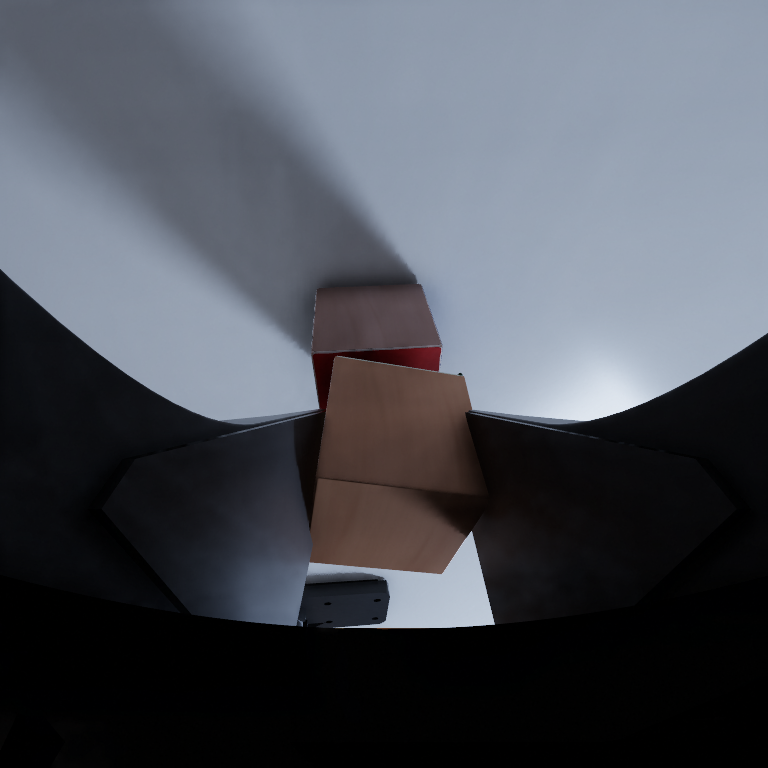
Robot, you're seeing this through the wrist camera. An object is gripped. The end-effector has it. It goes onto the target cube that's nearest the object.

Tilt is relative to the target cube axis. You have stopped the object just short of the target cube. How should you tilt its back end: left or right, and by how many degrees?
Right, 5.0°

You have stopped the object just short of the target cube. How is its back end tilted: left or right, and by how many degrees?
Left, 5.0°

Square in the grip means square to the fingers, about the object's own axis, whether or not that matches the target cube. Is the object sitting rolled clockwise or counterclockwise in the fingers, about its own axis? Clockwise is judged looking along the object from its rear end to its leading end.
Clockwise

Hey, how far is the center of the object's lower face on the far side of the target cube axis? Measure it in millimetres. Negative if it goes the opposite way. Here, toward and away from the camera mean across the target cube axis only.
-0.2

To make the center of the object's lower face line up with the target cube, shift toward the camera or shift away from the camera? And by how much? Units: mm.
Away, 0.2 mm

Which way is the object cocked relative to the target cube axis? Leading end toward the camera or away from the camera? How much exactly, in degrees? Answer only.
Away, 0.7 degrees

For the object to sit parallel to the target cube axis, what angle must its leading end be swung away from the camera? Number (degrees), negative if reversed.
-0.7

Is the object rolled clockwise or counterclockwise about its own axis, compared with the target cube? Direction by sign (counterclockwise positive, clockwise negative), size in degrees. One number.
-11.5

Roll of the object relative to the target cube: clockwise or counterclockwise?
Clockwise

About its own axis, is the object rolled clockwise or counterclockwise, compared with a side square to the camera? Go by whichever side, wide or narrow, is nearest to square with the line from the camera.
Clockwise

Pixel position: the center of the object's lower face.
[388, 409]

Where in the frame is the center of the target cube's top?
[378, 397]

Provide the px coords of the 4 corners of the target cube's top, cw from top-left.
[309, 352], [443, 344], [433, 434], [323, 442]

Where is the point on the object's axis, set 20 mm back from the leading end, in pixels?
[388, 459]

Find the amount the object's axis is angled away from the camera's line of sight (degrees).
44.4 degrees

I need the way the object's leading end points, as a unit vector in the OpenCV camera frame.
[0.00, -0.65, 0.76]

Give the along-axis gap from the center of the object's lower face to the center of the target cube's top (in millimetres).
6.3 mm

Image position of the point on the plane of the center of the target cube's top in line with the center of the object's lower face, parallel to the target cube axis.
[386, 396]

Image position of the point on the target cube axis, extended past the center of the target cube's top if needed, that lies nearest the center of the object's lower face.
[379, 411]
